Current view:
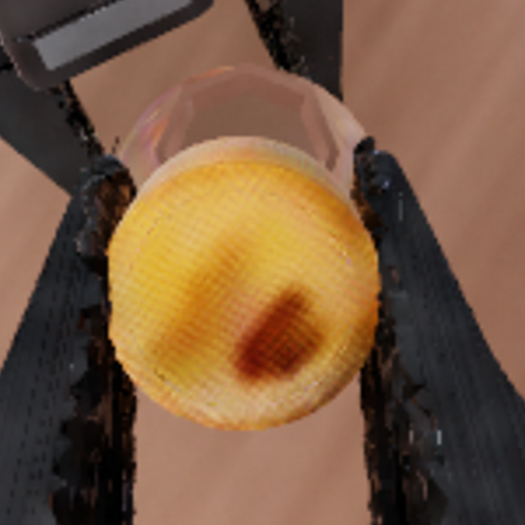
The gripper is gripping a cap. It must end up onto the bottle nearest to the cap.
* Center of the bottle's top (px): (246,151)
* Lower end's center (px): (242,256)
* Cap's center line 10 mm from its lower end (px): (241,278)
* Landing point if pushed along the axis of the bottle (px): (242,258)
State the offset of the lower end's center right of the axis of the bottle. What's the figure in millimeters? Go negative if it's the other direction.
-0.6
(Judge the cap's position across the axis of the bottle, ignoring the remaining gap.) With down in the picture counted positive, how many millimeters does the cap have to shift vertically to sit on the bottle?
-15.4 mm
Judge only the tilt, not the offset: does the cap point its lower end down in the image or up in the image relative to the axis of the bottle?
Up
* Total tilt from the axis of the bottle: 18°
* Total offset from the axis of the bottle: 15.4 mm
